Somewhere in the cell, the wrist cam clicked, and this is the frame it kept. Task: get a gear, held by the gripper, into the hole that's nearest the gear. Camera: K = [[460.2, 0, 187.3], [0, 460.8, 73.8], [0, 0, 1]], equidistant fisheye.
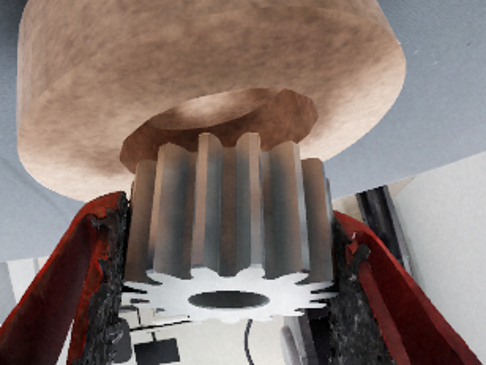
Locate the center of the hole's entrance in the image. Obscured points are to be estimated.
(220, 143)
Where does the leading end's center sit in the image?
(230, 187)
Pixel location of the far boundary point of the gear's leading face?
(236, 226)
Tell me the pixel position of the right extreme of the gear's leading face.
(328, 179)
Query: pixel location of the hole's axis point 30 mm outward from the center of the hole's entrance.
(253, 276)
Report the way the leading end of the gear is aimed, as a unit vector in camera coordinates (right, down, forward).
[0.06, -0.73, 0.68]
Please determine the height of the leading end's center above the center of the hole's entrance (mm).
9.6
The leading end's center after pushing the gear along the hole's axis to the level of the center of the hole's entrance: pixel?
(220, 147)
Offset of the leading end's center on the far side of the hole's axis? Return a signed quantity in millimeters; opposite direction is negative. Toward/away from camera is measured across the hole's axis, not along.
2.4
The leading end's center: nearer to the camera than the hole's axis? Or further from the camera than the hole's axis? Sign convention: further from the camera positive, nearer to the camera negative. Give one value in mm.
2.4
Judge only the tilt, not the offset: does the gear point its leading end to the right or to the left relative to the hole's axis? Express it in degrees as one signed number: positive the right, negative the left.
12
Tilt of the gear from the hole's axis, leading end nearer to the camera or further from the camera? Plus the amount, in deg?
12° further
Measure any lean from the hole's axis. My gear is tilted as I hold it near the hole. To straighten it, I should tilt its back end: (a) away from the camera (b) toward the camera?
a
